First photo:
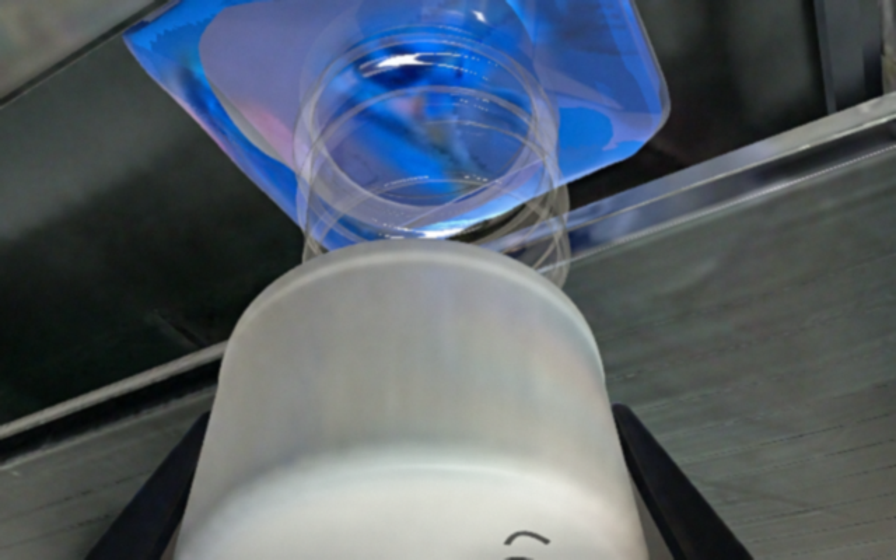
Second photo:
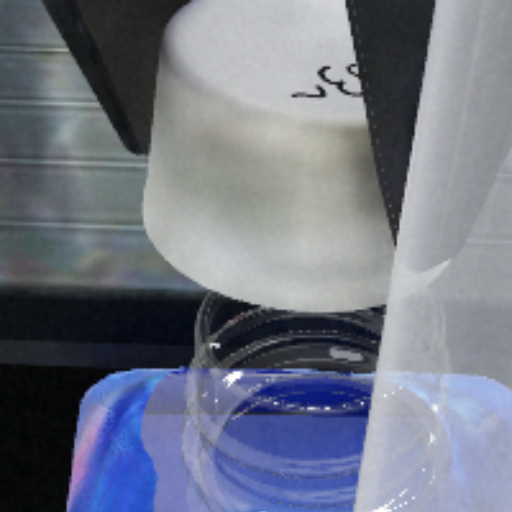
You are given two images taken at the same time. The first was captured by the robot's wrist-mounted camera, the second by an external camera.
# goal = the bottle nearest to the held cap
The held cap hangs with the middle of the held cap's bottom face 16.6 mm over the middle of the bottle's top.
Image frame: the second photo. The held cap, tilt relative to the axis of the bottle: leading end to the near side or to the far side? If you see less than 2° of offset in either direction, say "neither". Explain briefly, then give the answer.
If it were straight, the held cap would be seen about 48° from end-on
It's seen about 58° from end-on
Its back end leans 58 - 48 = 10° to the far side, so its leading end points to the near side
Answer: Near side

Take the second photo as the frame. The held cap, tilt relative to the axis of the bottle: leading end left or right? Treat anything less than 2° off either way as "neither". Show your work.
Leading end at (299, 223)
20 mm back along its center line: (315, 86)
If it were straight, that would be at (297, 101)
The difference has a component of 18.1 px right
At about 8.15 px/mm, that's 18.1 / 8.15 = 2.2 mm
Its back end leans asin(2.2 / 20) = 6° that way, so its leading end points left
Answer: Left

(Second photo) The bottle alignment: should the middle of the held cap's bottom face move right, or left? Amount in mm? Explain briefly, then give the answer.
Leading end at (299, 223), bottle at (320, 321)
Gap along the axis ≈ 16.6 mm
Pushed straight on, it lands at (301, 314)
Its miss has a component of 19.1 px left
Scale that way ≈ 7.4 px/mm
Offset = 19.1 / 7.4 = 2.6 mm
Answer: 2.6 mm right

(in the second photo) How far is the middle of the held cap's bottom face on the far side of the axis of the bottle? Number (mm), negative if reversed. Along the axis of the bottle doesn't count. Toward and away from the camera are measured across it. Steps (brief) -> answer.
The second photo: leading end at (299, 223), bottle at (320, 321)
The first photo: leading end at (414, 392), bottle at (437, 278)
Let g be the gap along the axis, d the offset away from the second photo's camera, and s the offset to the right in the second photo
s ≈ -2.6 mm
In the second photo it looks 12.7 mm out along the axis: 0.71 g + 0.71 d = 12.7
In the first photo it looks 12.4 mm out along the axis: 0.74 g - 0.58 d - 0.35 s = 12.4
Solving: g = 16.6 mm, d = 1.3 mm
Answer: 1.3
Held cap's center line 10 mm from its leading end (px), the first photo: (414, 465)
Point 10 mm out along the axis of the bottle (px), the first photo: (439, 342)
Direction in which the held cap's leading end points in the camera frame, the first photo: [-0.04, -0.59, 0.81]
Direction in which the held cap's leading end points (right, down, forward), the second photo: [-0.10, 0.79, 0.61]
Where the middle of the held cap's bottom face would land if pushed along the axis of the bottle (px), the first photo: (413, 280)
